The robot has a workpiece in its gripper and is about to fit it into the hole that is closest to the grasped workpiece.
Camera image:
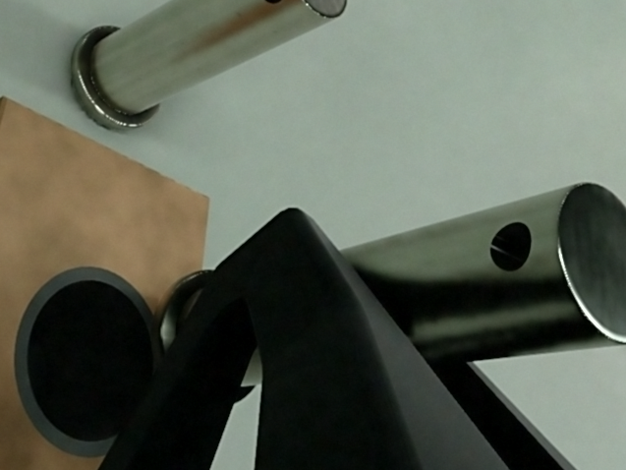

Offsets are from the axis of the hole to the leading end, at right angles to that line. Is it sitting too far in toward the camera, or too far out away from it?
Too far out away from it
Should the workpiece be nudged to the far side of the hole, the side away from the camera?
No
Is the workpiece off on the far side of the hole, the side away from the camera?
Yes
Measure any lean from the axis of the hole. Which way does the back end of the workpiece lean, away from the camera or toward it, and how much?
Toward the camera, 12 degrees.
